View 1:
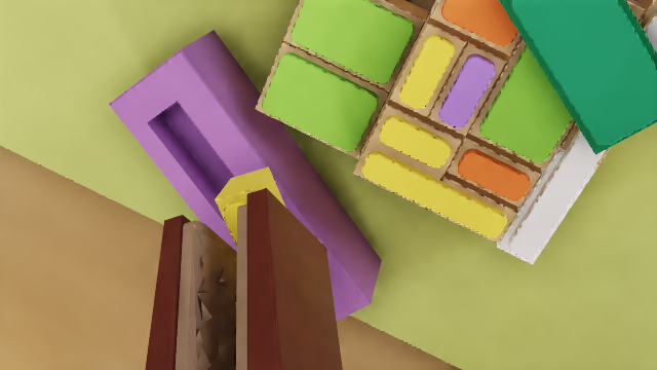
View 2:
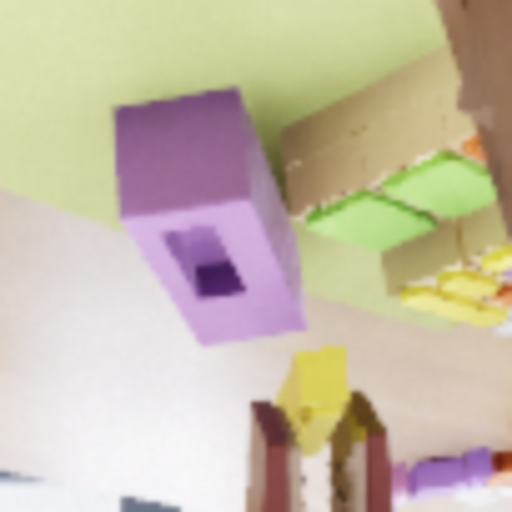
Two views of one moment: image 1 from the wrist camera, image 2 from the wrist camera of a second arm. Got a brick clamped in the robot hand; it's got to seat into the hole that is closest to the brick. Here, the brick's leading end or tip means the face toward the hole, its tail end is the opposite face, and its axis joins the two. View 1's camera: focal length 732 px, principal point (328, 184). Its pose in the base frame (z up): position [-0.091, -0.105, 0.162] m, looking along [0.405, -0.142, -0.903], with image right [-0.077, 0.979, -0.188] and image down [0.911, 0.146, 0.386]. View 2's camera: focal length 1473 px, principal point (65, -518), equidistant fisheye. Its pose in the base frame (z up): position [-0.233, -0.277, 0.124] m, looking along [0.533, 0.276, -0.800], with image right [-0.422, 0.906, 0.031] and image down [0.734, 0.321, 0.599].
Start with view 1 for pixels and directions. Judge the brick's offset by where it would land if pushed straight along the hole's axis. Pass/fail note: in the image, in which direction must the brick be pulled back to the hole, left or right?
Left
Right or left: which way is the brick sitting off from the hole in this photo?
right
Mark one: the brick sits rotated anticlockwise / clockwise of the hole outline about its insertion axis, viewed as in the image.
clockwise
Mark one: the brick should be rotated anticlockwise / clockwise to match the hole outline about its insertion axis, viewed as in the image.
anticlockwise
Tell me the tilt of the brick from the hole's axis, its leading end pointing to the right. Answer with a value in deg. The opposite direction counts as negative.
0
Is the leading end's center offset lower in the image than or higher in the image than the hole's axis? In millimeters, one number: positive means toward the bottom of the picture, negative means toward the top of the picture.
5.9
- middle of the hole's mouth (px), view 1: (209, 174)
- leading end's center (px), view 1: (282, 246)
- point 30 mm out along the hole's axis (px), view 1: (153, 237)
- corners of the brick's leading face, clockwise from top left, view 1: (230, 178), (268, 166), (330, 310), (294, 318)
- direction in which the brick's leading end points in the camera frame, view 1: [0.18, -0.41, 0.90]
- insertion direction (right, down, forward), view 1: [0.19, -0.39, 0.90]
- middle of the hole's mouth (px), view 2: (205, 264)
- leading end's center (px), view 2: (307, 376)
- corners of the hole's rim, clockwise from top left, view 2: (159, 233), (213, 225), (247, 292), (198, 300)
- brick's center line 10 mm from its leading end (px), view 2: (313, 429)
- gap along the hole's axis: 18.1 mm
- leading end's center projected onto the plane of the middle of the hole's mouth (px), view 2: (295, 284)
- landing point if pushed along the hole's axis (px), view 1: (303, 207)
